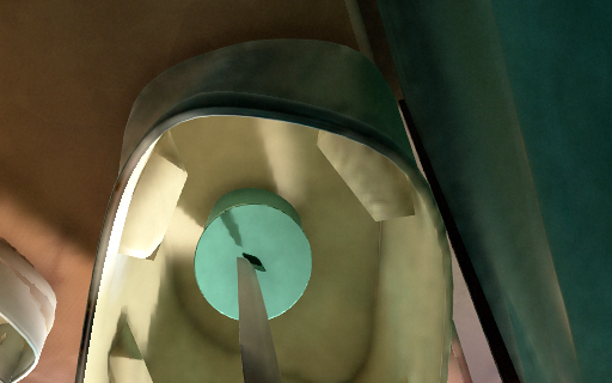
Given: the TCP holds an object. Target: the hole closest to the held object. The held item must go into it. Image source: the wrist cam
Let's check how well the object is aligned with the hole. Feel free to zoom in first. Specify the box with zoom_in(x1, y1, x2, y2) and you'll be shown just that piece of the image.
zoom_in(180, 200, 300, 320)
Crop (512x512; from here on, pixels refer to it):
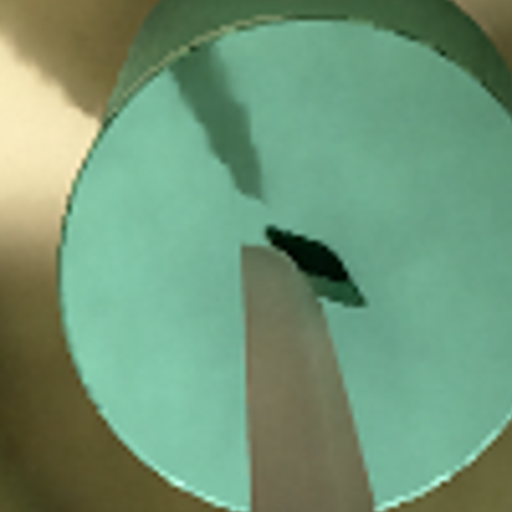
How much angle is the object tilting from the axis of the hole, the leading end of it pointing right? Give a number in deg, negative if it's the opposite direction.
1
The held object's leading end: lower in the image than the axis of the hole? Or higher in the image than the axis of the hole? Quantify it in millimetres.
higher, 1.1 mm
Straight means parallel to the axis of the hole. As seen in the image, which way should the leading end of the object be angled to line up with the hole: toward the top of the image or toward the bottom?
bottom
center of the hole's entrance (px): [314, 268]
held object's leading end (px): [278, 261]
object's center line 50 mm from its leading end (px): [300, 436]
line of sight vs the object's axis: 14°
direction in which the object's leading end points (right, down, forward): [-0.13, -0.13, 0.98]
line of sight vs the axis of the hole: 7°
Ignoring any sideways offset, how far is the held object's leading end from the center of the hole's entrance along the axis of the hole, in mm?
Unclear from nearly end-on: probably 0 to 10 mm. A look from the side would help.
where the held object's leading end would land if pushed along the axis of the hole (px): [276, 256]
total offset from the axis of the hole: 3.6 mm
